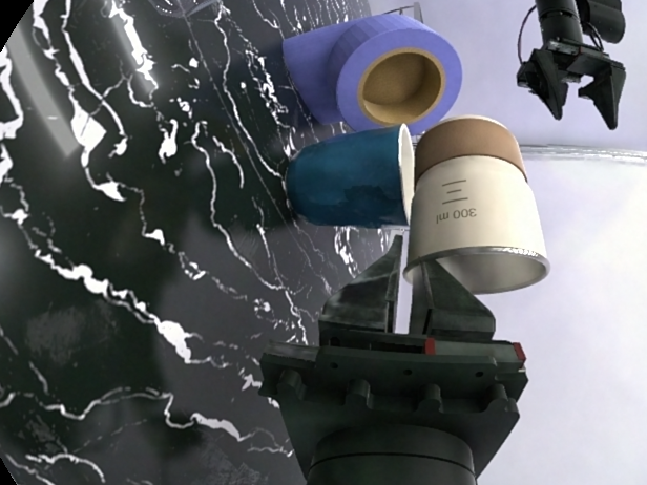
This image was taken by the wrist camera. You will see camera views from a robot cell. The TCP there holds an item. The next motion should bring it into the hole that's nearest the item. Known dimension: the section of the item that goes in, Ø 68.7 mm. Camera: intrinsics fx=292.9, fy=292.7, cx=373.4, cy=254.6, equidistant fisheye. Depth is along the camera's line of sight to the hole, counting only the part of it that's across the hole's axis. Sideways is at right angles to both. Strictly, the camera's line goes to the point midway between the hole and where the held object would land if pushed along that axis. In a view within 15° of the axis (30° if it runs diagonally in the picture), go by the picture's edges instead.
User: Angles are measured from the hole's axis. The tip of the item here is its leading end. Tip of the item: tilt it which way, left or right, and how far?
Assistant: 22° to the left
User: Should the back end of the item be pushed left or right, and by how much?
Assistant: Right, 22°
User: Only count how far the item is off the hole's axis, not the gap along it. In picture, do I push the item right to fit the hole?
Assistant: No
